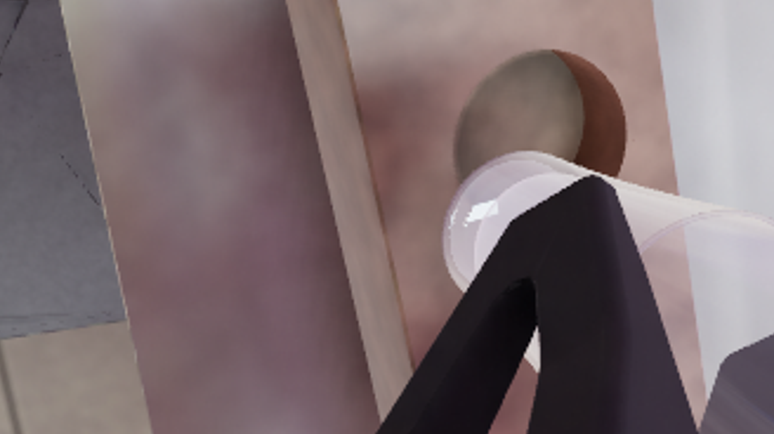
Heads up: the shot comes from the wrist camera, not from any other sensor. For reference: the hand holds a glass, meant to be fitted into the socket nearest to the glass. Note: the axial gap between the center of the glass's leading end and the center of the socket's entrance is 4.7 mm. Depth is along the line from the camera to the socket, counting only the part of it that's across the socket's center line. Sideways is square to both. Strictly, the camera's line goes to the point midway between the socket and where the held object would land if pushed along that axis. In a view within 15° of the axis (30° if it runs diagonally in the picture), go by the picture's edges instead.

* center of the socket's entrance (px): (542, 143)
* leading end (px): (515, 228)
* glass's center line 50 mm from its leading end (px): (691, 344)
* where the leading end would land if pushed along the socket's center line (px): (503, 220)
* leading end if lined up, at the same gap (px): (556, 150)
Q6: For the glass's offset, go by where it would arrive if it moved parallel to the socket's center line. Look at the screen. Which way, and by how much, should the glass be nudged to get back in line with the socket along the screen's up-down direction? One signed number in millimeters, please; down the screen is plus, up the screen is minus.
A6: -12.9 mm
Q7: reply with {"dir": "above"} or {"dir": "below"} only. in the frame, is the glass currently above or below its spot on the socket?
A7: {"dir": "below"}
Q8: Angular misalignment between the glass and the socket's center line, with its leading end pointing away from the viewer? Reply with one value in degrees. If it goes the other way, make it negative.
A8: -1
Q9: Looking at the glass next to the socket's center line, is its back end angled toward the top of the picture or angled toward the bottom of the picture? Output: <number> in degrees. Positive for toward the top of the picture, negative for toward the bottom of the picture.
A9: -1
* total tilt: 1°
